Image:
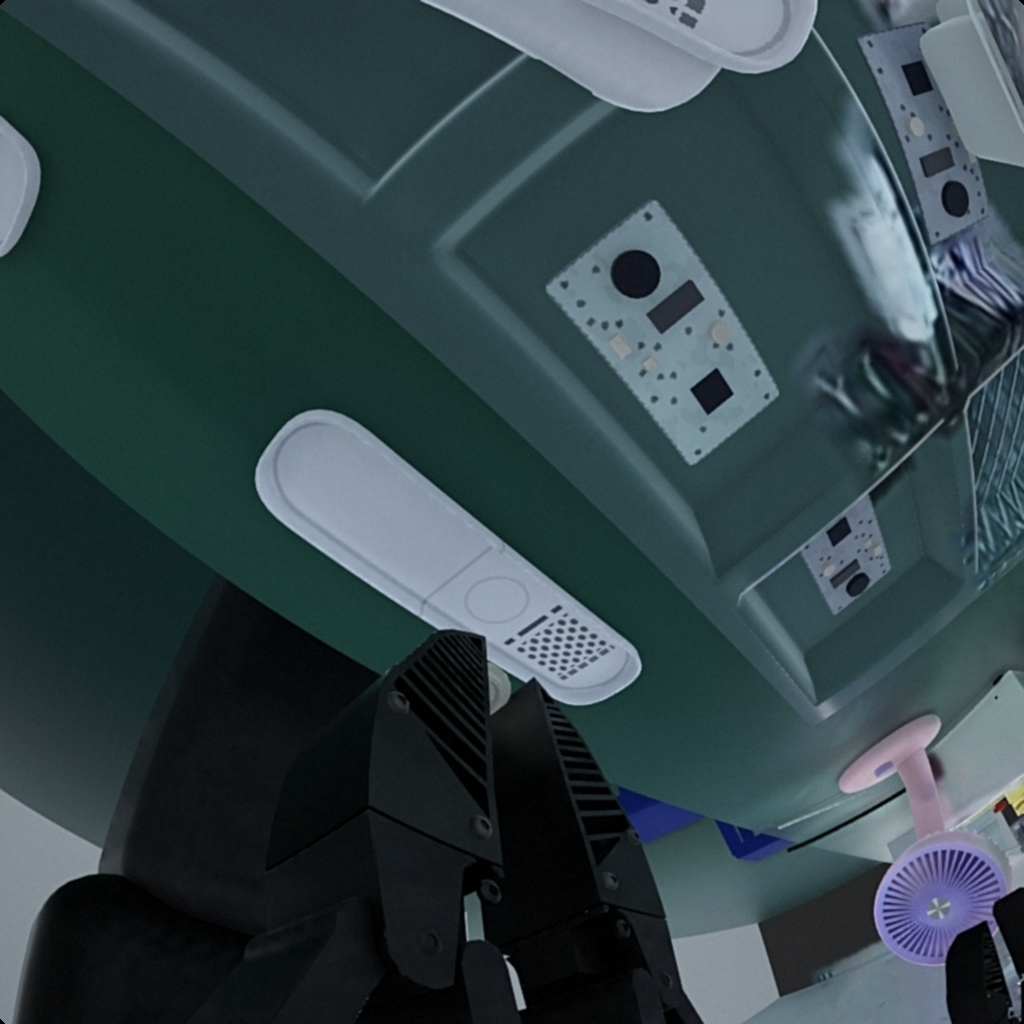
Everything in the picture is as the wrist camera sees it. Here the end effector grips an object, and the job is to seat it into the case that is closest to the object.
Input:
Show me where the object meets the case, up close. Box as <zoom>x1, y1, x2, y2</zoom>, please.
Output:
<zoom>80, 250, 710, 880</zoom>
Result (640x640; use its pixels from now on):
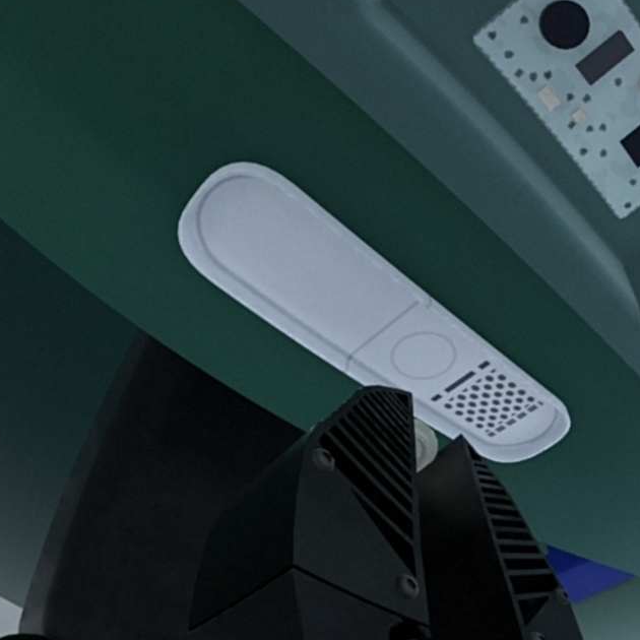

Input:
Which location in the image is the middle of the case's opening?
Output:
(406, 355)

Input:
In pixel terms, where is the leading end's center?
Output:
(399, 446)

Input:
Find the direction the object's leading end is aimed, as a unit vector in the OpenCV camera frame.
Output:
[-0.12, -0.33, 0.94]

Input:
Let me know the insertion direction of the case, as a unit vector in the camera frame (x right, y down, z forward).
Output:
[-0.09, -0.55, 0.83]

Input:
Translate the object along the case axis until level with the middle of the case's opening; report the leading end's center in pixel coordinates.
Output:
(394, 348)

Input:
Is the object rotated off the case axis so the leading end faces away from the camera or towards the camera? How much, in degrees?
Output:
away, 13.8°

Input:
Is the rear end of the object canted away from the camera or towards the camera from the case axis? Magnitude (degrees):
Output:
towards, 13.8°

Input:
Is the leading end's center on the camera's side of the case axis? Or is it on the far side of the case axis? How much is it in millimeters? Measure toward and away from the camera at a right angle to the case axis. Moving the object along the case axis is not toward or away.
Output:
camera's side, 3.3 mm

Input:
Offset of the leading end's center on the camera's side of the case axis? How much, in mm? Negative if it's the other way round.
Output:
3.3

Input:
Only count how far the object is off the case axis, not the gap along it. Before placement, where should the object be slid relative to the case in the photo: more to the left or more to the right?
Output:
It should be slid more to the right.

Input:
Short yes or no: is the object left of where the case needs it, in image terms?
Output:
Yes

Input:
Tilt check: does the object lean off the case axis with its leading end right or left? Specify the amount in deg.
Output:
left, 1.4°
